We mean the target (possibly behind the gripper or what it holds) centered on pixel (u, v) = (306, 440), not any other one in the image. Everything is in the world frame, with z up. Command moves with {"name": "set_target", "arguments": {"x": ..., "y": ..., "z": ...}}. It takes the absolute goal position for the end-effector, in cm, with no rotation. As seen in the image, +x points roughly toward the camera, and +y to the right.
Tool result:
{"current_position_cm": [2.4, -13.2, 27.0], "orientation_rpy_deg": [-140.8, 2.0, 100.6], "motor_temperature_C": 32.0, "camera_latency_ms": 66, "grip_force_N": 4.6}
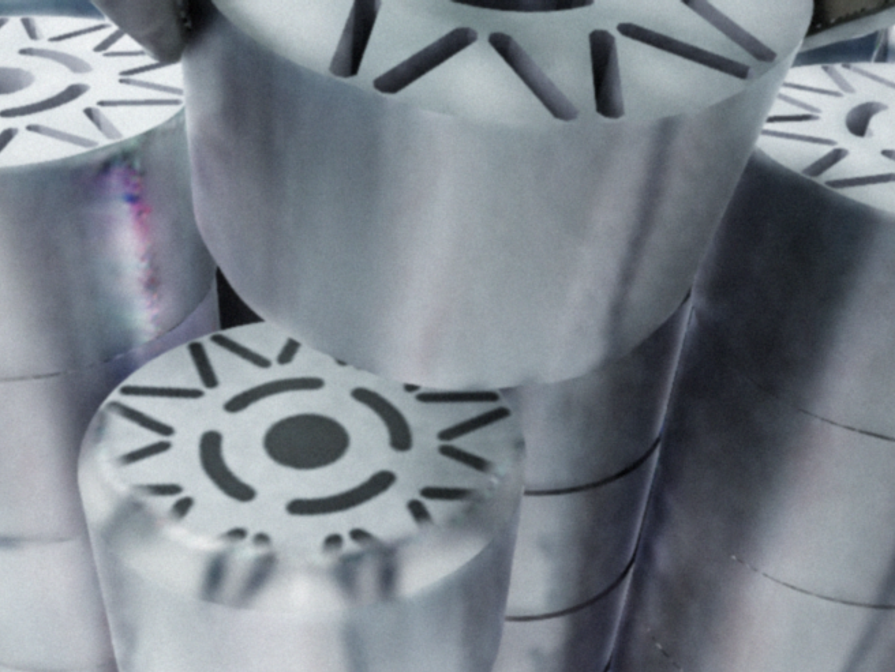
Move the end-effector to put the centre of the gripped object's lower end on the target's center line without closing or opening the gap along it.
{"name": "set_target", "arguments": {"x": 3.1, "y": -15.4, "z": 27.0}}
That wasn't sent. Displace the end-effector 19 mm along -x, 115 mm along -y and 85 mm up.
{"name": "set_target", "arguments": {"x": 0.5, "y": -24.7, "z": 35.5}}
